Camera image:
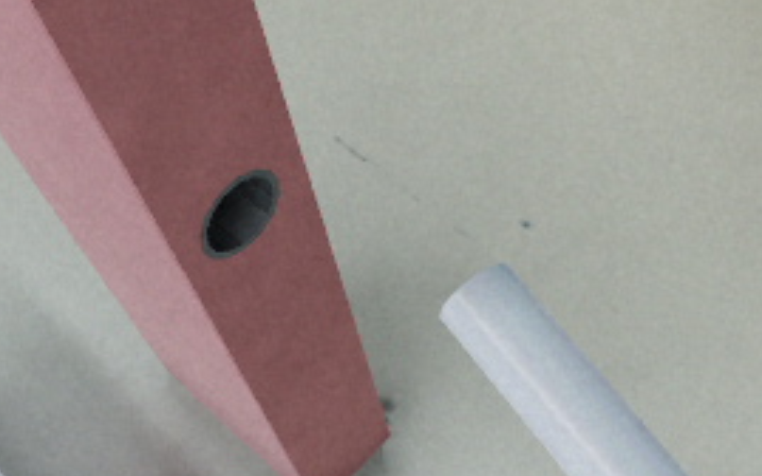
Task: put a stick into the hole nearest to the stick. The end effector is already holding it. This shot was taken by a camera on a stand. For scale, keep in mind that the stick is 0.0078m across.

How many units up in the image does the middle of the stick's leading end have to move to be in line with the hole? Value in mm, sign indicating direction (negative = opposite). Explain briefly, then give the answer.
Leading end at (471, 289), hole at (240, 215)
Gap along the axis ≈ 24.7 mm
Pushed straight in, it lands at (284, 151)
Its miss has a component of 76.7 px up in the image
Scale that way ≈ 9.94 px/mm
Offset = 76.7 / 9.94 = 7.7 mm
Answer: -7.7

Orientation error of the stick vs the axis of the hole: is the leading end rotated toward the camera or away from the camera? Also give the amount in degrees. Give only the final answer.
Toward, 6°

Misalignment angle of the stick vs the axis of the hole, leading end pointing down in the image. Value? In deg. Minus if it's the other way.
-13
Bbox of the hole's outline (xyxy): [207, 176, 272, 252]
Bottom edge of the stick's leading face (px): (438, 317)
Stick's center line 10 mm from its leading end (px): (543, 375)
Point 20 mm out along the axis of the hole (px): (384, 329)
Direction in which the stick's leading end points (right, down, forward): [-0.58, -0.75, 0.32]
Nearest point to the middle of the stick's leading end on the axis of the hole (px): (421, 358)
